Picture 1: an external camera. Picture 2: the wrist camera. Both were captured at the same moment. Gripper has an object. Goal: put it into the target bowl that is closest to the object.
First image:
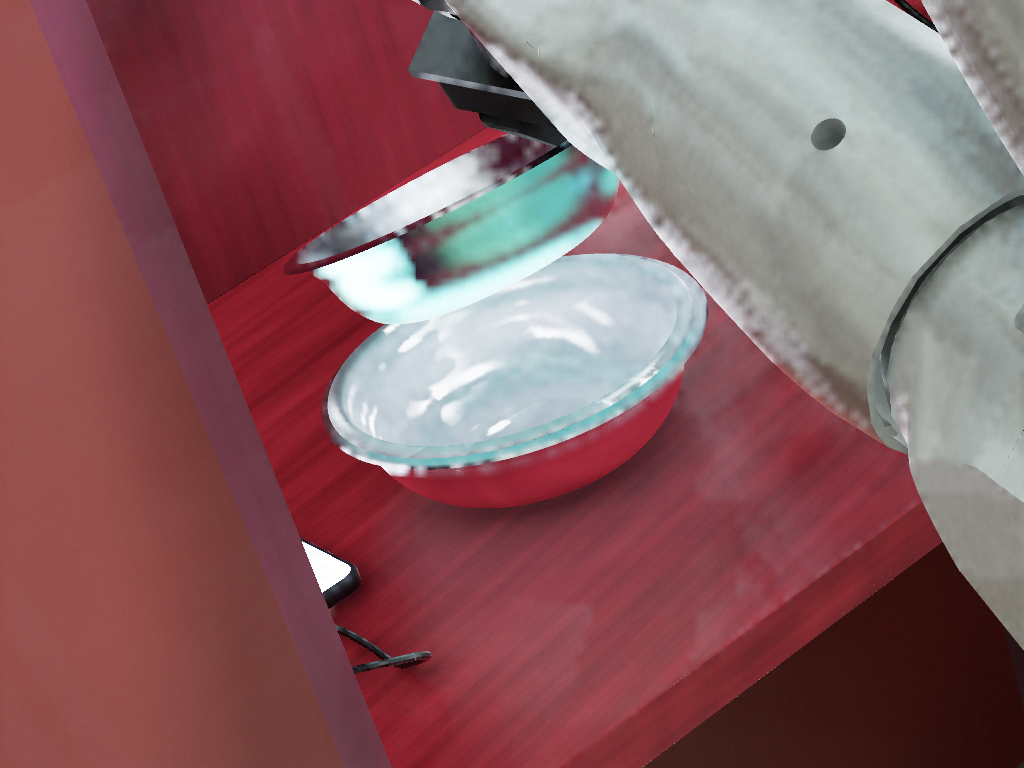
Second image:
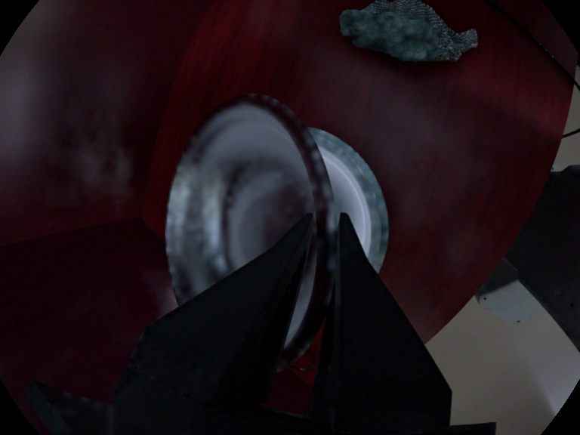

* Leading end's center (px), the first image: (500, 272)
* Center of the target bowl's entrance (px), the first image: (507, 348)
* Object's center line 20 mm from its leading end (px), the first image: (481, 234)
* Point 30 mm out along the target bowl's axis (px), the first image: (489, 292)
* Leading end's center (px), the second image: (263, 234)
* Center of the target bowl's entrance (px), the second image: (279, 228)
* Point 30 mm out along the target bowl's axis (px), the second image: (261, 236)
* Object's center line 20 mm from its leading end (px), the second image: (242, 235)
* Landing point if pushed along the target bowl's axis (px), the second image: (286, 225)
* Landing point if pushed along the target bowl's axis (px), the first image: (524, 343)
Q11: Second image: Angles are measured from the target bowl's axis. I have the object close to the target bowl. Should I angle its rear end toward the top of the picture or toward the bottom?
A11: Bottom
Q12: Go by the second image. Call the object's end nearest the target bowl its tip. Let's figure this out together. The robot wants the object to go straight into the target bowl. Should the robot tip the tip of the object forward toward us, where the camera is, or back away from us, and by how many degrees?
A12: Back away from us, 10 degrees.
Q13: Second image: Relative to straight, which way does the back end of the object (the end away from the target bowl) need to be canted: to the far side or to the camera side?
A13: Camera side
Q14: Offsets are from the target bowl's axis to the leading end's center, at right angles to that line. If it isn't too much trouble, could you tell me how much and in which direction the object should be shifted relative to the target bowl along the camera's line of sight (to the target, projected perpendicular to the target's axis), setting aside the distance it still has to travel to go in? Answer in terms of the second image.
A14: 8.0 mm away from the camera
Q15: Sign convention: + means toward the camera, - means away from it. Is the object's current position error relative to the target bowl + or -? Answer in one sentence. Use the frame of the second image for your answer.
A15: The error is +.
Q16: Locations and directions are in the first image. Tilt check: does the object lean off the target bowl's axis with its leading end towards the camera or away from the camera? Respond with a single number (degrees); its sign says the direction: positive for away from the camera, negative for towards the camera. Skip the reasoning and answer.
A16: -16
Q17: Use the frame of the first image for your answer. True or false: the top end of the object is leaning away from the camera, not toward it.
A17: True
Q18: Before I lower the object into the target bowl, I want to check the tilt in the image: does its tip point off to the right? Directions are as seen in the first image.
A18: Yes
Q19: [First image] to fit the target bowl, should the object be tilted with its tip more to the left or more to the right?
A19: left
